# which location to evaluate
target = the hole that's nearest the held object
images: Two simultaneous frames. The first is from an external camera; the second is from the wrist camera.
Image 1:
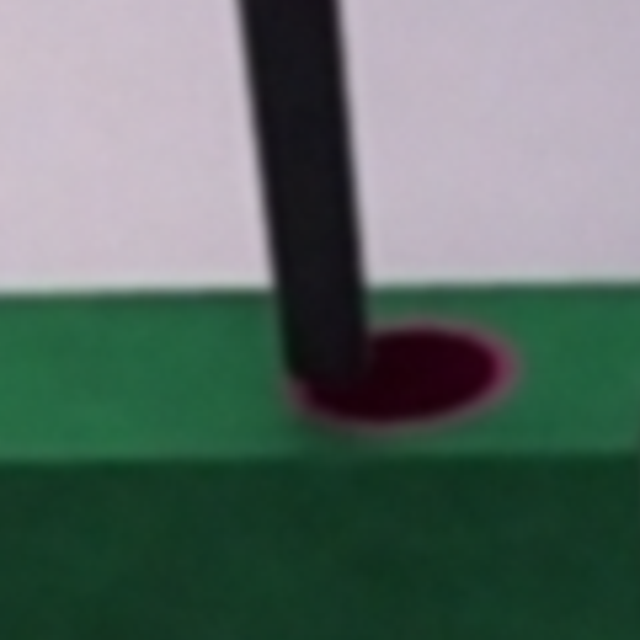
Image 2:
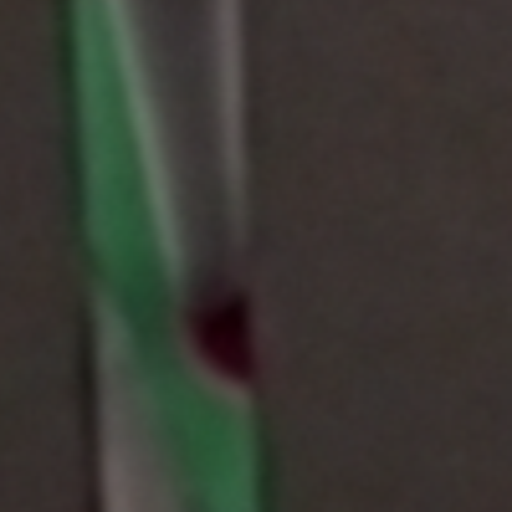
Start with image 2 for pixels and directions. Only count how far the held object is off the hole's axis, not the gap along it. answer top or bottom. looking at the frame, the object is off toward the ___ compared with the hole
top

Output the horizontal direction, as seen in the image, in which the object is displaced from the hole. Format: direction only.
left
